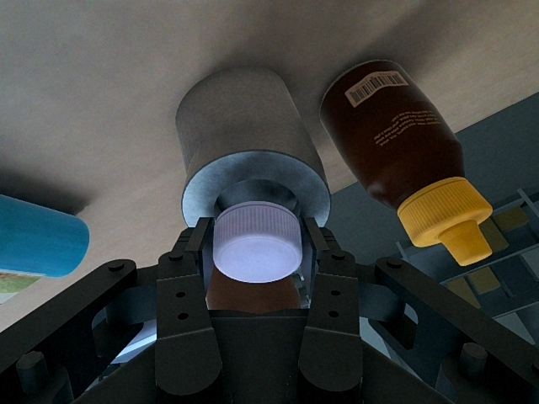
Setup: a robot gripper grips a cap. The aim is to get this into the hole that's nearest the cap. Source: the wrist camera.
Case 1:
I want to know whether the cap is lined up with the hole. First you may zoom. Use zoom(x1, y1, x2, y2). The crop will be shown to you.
zoom(170, 140, 330, 300)
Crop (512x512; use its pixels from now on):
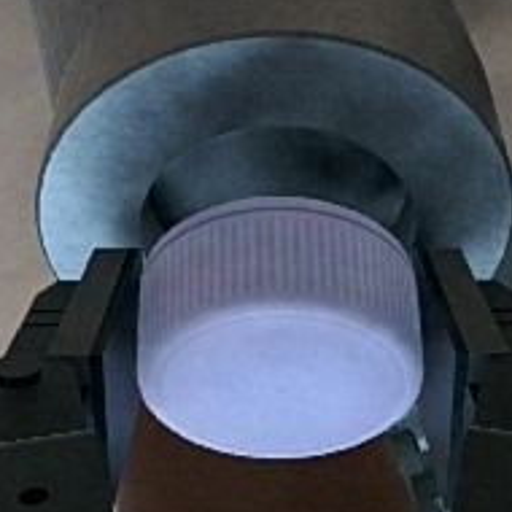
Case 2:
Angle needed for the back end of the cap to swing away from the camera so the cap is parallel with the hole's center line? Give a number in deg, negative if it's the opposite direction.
-4.2
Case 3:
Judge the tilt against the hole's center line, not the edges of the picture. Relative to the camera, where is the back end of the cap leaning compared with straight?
Away from the camera
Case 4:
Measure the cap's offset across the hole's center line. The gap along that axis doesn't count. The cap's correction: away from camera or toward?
Toward the camera.
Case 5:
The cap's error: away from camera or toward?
Away from the camera.
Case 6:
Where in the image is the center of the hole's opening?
(278, 234)
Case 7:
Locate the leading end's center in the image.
(278, 284)
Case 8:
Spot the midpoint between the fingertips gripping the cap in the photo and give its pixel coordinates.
(278, 321)
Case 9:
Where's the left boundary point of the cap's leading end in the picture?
(142, 286)
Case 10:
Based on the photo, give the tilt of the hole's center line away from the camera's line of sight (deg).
44.2°
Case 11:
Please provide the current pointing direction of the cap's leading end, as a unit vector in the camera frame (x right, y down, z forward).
[-0.03, -0.73, 0.69]
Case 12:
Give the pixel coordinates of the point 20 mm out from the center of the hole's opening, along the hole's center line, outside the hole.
(280, 333)
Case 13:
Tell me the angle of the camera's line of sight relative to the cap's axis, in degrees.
51.1°
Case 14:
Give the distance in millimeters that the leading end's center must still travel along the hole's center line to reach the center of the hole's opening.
6 mm
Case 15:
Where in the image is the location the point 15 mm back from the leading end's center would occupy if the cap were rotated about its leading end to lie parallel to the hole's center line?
(279, 361)
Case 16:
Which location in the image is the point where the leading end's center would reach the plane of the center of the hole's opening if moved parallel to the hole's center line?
(278, 255)
